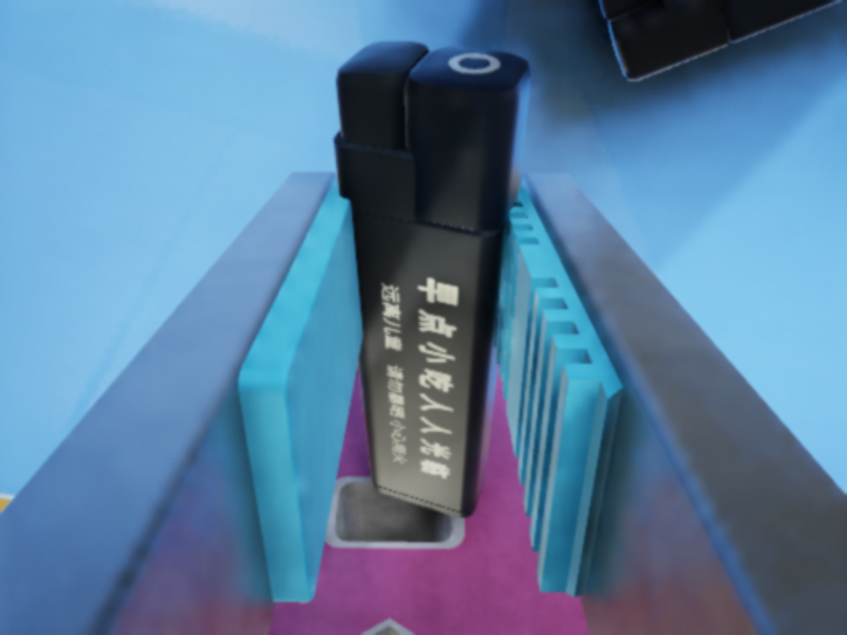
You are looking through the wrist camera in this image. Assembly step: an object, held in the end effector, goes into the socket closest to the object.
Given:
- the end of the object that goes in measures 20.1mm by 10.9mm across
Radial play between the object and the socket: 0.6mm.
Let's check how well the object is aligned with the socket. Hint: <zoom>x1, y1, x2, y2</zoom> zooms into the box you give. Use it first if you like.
<zoom>170, 125, 680, 635</zoom>
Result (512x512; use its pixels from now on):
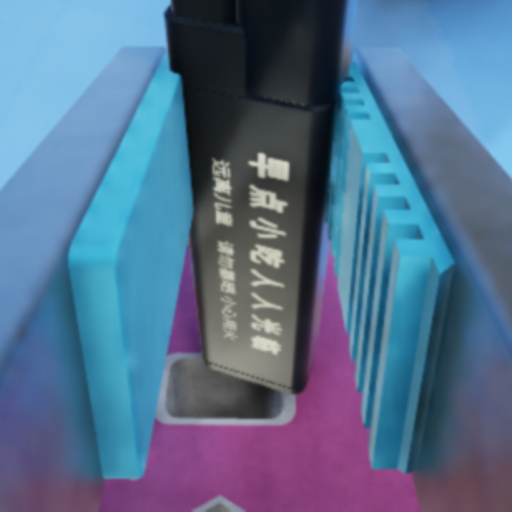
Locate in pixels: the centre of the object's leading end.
(259, 358)
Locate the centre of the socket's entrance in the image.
(225, 387)
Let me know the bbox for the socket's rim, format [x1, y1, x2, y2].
[163, 358, 284, 419]
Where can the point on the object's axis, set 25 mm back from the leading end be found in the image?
(259, 272)
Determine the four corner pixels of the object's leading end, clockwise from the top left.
(220, 320), (319, 350), (302, 400), (198, 367)
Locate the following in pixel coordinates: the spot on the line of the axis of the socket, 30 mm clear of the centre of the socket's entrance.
(218, 280)
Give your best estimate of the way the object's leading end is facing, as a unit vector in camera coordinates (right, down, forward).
[0.01, 0.73, 0.68]
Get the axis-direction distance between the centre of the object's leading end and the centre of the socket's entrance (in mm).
1
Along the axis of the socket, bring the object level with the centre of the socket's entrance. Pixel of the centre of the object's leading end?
(259, 362)
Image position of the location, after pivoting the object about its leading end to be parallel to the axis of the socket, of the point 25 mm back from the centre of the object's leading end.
(259, 270)
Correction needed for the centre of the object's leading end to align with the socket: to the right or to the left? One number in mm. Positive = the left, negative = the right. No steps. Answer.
+6
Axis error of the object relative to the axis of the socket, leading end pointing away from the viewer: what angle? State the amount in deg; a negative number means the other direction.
+1
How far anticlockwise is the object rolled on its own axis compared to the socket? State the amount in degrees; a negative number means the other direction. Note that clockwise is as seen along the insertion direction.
-19
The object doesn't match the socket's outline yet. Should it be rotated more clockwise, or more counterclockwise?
It should be rotated more counterclockwise.
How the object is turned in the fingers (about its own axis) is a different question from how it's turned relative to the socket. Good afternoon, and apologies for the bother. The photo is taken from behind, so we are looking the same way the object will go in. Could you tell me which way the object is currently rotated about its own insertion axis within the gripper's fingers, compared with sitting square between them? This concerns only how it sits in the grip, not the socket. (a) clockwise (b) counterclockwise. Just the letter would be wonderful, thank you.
a
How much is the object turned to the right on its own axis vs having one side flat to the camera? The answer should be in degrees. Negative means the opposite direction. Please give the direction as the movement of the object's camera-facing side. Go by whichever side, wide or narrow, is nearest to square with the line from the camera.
-19
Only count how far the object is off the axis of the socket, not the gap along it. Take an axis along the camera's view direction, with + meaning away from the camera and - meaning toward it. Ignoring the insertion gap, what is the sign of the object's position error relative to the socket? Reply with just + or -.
+
